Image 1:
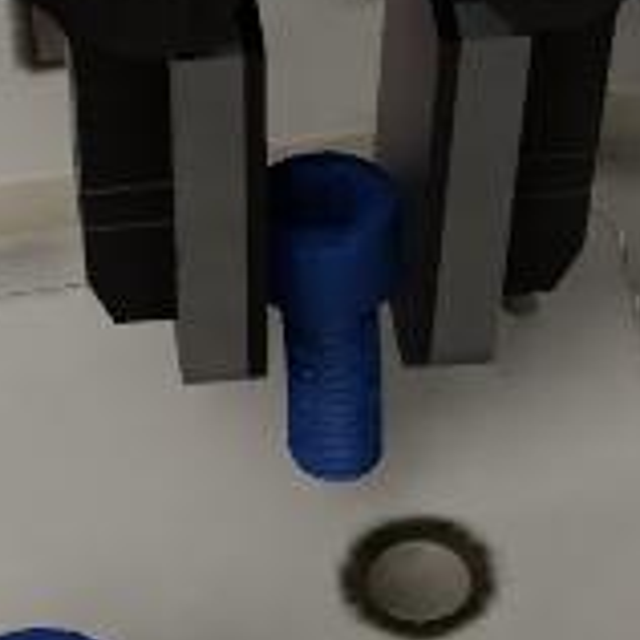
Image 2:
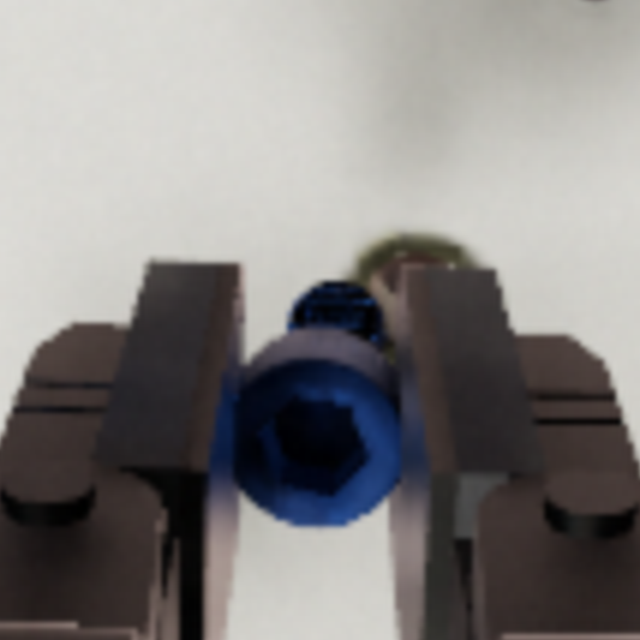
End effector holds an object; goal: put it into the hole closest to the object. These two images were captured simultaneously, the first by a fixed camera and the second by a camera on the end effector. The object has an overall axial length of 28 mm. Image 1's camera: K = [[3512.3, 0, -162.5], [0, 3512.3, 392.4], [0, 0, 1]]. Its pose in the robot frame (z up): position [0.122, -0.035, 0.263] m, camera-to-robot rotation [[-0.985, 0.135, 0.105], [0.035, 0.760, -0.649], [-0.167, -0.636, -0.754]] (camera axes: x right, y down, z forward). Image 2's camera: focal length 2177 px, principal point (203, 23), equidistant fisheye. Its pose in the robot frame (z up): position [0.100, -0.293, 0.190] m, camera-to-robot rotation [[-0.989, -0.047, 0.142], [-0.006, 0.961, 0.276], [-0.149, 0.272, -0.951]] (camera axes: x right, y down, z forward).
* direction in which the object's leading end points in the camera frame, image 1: [0.14, 0.73, 0.67]
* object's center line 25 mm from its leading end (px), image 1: (322, 226)
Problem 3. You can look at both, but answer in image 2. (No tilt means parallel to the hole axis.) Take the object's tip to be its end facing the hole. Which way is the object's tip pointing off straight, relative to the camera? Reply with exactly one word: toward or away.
away
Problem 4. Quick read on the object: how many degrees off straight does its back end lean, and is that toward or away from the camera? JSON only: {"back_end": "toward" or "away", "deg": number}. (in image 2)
{"back_end": "toward", "deg": 7}
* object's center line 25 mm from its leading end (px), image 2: (317, 430)
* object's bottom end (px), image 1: (335, 450)
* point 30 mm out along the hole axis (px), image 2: (395, 461)
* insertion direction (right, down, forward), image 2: [0.15, -0.27, 0.95]
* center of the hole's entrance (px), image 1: (418, 576)
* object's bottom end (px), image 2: (337, 325)
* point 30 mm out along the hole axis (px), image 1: (403, 353)
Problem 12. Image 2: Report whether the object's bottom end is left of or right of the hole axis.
left
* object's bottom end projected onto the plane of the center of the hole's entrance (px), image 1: (345, 551)
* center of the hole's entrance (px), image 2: (418, 303)
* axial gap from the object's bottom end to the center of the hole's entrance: 14.2 mm
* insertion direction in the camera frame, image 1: [0.17, 0.64, 0.75]
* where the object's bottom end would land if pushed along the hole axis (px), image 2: (352, 259)
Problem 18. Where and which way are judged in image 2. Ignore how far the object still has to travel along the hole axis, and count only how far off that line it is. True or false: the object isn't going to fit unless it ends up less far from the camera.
False
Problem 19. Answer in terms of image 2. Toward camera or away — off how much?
3.0 mm toward the camera.
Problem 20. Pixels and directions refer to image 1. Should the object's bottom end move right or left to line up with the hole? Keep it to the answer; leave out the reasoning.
right
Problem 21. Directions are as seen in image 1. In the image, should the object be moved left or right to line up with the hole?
Right
